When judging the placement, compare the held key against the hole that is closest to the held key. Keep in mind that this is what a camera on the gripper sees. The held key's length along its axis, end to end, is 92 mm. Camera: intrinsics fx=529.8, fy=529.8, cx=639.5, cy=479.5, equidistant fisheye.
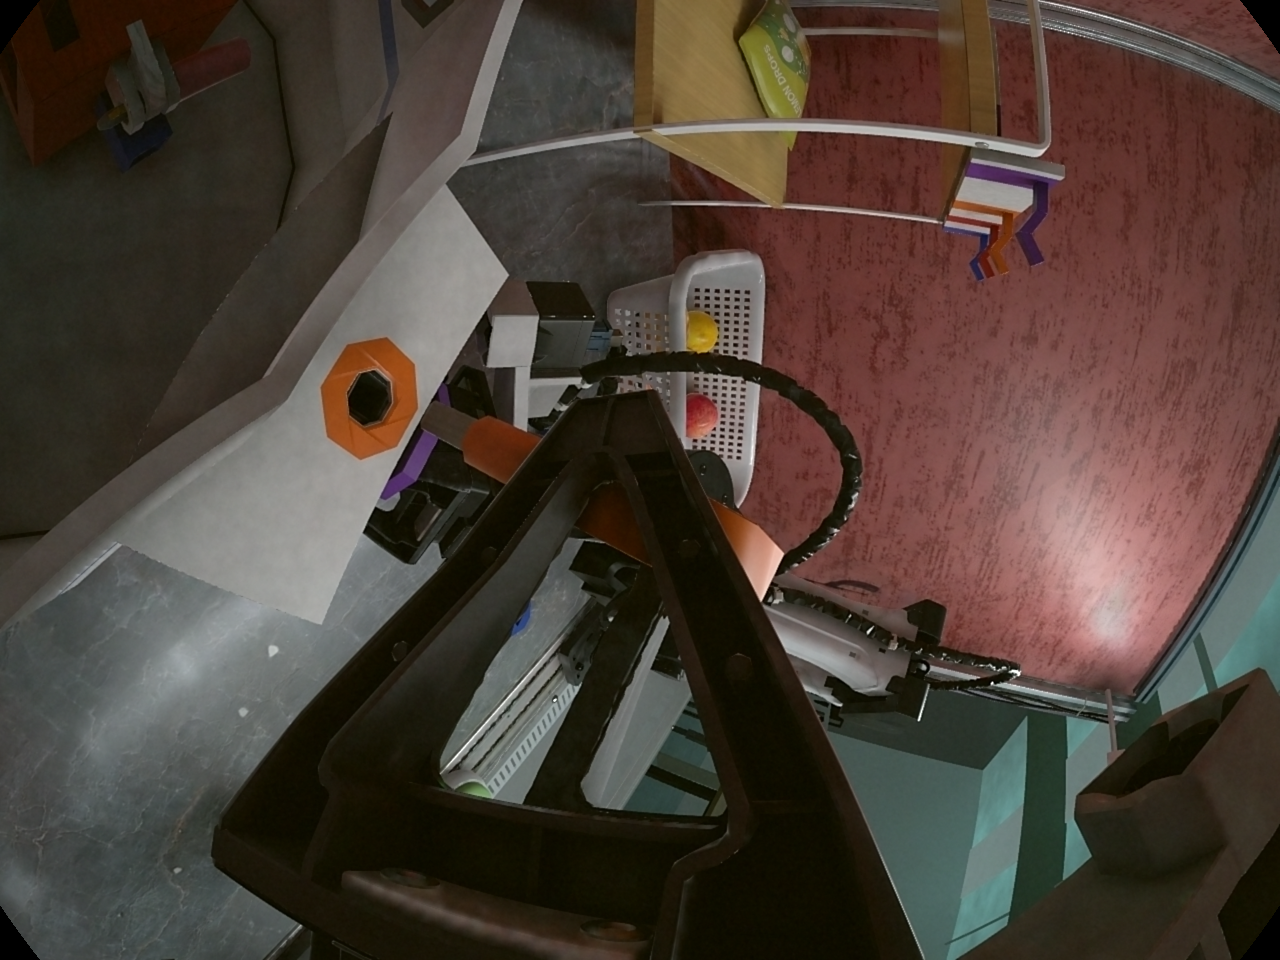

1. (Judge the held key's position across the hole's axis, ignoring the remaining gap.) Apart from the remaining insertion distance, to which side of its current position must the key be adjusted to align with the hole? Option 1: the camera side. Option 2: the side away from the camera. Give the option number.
1
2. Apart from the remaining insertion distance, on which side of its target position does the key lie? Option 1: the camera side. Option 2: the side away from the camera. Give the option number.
2
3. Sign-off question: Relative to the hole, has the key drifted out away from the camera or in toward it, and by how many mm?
Out away from the camera, 7.8 mm
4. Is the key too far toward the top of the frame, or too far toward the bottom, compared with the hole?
Too far toward the bottom
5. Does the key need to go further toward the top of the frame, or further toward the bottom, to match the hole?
Further toward the top
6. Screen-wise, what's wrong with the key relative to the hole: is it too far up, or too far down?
It's too far down on the screen.
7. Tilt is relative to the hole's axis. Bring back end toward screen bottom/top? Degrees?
Toward screen top, 8°
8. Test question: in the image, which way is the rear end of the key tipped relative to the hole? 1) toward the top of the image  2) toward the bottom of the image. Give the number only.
2
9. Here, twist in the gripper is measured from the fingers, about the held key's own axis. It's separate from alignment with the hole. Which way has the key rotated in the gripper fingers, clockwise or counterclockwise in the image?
Counterclockwise
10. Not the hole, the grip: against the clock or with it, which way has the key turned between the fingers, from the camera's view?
against
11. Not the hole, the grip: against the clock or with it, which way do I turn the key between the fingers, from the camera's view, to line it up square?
with
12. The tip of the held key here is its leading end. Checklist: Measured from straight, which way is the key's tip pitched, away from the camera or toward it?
The tip is pitched 5° away from the camera.
